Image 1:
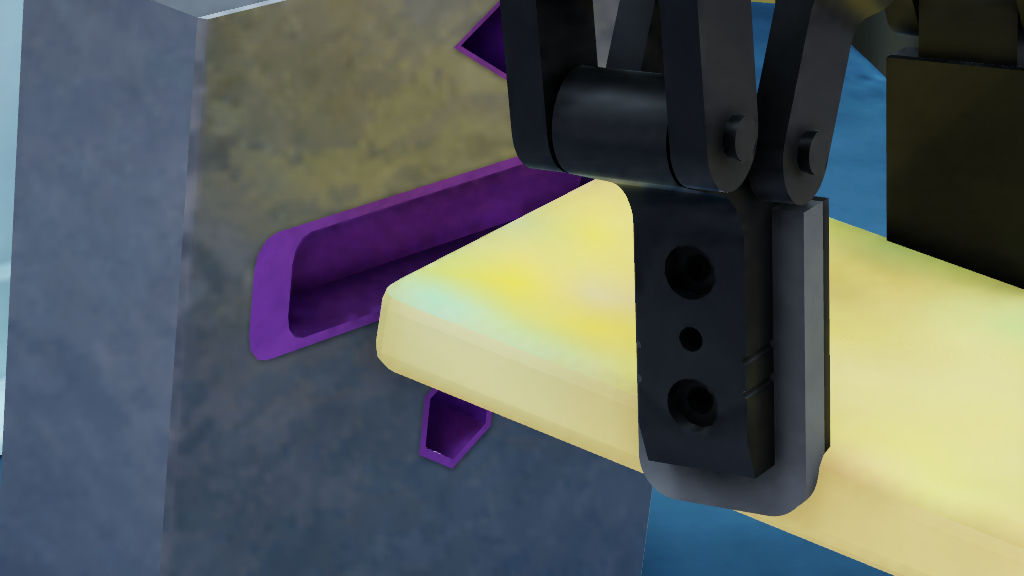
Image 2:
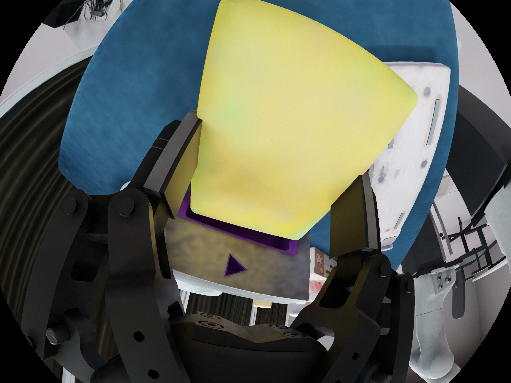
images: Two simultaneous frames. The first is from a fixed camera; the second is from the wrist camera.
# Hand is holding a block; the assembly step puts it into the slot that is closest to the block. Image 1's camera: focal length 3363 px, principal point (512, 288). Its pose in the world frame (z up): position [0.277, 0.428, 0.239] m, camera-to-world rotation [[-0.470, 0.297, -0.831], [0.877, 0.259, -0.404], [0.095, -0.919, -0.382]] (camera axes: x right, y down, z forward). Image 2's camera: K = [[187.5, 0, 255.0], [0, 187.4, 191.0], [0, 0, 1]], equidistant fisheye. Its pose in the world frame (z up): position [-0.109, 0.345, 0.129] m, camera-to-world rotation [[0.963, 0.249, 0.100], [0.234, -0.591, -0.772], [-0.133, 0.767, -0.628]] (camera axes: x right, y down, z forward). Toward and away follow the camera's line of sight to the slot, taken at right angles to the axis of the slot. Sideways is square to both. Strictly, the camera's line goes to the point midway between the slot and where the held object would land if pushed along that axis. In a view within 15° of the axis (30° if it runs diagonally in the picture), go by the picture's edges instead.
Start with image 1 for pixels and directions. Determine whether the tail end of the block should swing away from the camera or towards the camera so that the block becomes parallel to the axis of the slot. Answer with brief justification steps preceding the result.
If it were straight, the block would be seen about 55° from end-on
It's seen about 65° from end-on
Its tail end leans 65 - 55 = 10° away from the camera, so its leading end points towards the camera
=> towards

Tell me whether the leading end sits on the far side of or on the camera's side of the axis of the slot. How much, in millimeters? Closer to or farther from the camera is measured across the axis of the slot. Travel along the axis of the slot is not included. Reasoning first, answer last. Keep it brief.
Image 1: leading end at (509, 248), slot at (477, 227)
Image 2: leading end at (246, 221), slot at (241, 226)
Let g be the gap along the axis, d the offset away from image 1's camera, and s the offset downward in image 1
s ≈ 0.9 mm
In image 1 it looks 5.0 mm out along the axis: 0.82 g + 0.58 d = 5.0
In image 2 it looks 0.2 mm across the axis (right is positive): -1.0 d - 0.03 s = 0.2
Solving: g = 6.3 mm, d = -0.2 mm
=> camera's side, 0.2 mm
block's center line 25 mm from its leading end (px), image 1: (671, 310)
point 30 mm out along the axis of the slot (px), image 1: (652, 298)
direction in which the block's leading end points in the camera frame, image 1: [-0.84, -0.33, 0.42]
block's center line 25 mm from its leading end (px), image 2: (259, 197)
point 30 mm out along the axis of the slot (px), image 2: (263, 203)
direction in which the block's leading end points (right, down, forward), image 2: [-0.29, 0.62, 0.73]
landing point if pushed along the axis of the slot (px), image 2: (243, 225)
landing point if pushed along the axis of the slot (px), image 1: (473, 234)
